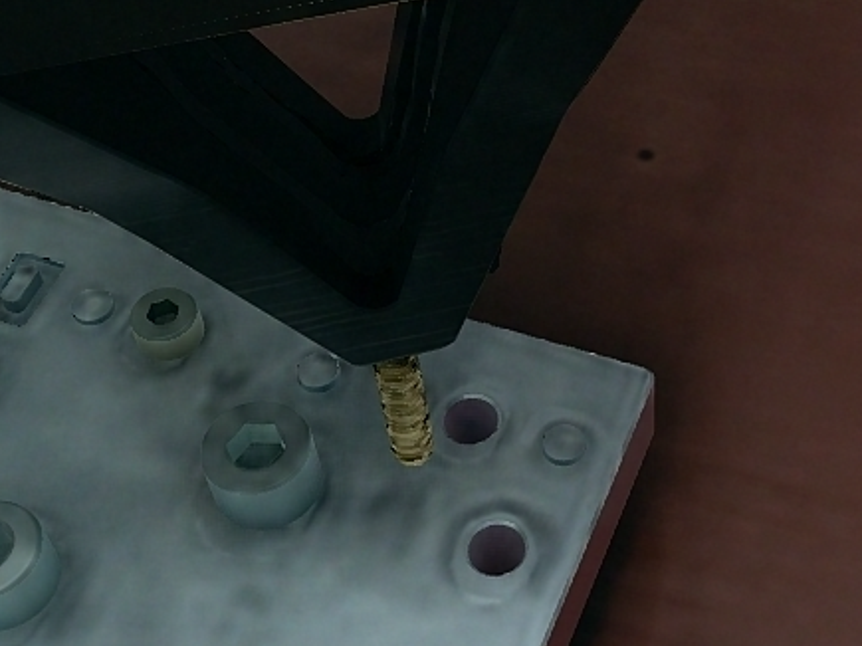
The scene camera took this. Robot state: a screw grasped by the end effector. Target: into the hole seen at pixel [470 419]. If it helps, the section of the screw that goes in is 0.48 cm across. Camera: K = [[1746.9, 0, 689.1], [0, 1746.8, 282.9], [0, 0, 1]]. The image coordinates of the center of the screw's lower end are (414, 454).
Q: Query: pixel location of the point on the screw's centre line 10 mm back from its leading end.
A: (404, 404)
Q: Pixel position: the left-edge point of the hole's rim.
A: (443, 424)
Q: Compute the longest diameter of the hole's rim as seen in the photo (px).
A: 55
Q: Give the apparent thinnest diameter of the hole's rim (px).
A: 45
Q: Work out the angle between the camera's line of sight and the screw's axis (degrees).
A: 34
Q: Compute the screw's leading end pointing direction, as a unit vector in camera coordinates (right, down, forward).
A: [-0.01, 0.63, 0.78]
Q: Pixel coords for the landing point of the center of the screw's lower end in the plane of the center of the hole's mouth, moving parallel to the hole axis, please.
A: (418, 470)
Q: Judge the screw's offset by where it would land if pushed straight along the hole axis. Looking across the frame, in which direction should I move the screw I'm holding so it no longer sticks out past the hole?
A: To the right.
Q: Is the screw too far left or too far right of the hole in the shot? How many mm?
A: Left, 7.1 mm
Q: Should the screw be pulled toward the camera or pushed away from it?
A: pushed
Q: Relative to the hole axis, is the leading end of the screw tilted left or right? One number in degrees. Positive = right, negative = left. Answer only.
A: 0
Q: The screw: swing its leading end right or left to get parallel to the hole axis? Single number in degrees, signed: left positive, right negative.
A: 0
